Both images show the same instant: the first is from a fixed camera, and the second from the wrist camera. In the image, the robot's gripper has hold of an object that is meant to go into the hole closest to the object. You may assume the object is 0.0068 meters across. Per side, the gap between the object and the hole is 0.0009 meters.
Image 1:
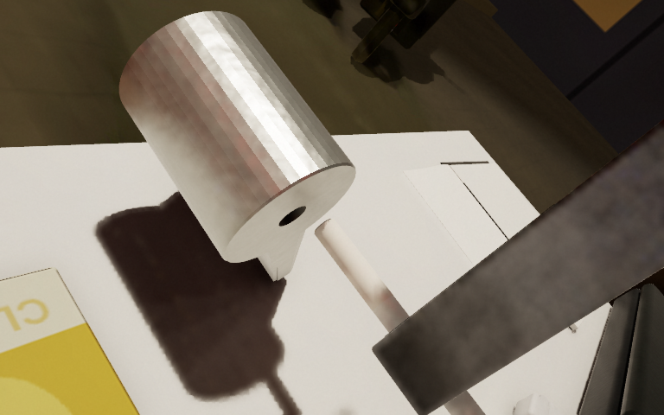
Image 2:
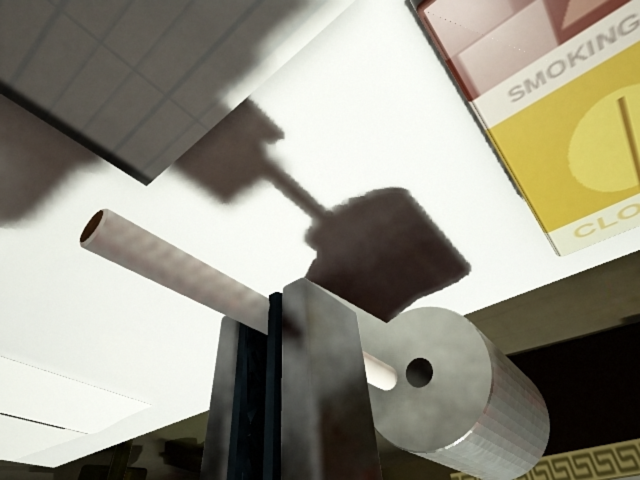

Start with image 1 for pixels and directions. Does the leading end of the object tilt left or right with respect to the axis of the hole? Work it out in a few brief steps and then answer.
Leading end at (323, 225)
50 mm back along its center line: (442, 381)
If it were straight, that would be at (437, 383)
The difference has a component of 5.5 px right
At about 4.02 px/mm, that's 5.5 / 4.02 = 1.4 mm
Its tail end leans asin(1.4 / 50) = 2° that way, so its leading end points left
Final answer: Left
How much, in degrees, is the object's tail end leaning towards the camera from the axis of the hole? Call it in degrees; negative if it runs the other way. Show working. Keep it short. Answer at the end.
Leading end at (323, 225)
50 mm back along its center line: (442, 381)
If it were straight, that would be at (437, 383)
The difference has a component of 0.8 px towards the camera
At about 0.56 px/mm, that's 0.8 / 0.56 = 1.4 mm
Its tail end leans asin(1.4 / 50) = 2° that way, so its leading end points away from the camera
Final answer: 2
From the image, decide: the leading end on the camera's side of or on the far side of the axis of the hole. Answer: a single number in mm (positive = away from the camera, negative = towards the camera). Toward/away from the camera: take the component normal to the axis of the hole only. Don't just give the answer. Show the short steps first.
Image 1: leading end at (323, 225), hole at (292, 216)
Image 2: leading end at (387, 378), hole at (419, 372)
Let g be the gap along the axis, d the offset away from image 1's camera, and s the offset to the right in image 1
s ≈ 5.3 mm
In image 1 it looks 6.9 mm out along the axis: 0.96 g + 0.27 d - 0.01 s = 6.9
In image 2 it looks 6.6 mm out along the axis: 0.52 g + 0.83 d - 0.18 s = 6.6
Solving: g = 5.7 mm, d = 5.5 mm
Final answer: 5.5
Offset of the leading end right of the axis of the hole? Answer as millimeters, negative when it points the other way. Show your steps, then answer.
Leading end at (323, 225), hole at (292, 216)
Gap along the axis ≈ 5.7 mm
Pushed straight in, it lands at (311, 209)
Its miss has a component of 19.6 px right
Scale that way ≈ 3.71 px/mm
Offset = 19.6 / 3.71 = 5.3 mm
Final answer: 5.3
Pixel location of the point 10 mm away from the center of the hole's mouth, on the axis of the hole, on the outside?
(313, 246)
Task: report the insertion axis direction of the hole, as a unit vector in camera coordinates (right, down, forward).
[-0.57, -0.78, 0.24]
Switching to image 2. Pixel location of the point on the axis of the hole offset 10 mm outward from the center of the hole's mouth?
(402, 361)
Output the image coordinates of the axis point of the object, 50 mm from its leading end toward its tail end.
(267, 317)
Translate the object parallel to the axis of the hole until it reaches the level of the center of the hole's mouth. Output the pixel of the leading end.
(397, 384)
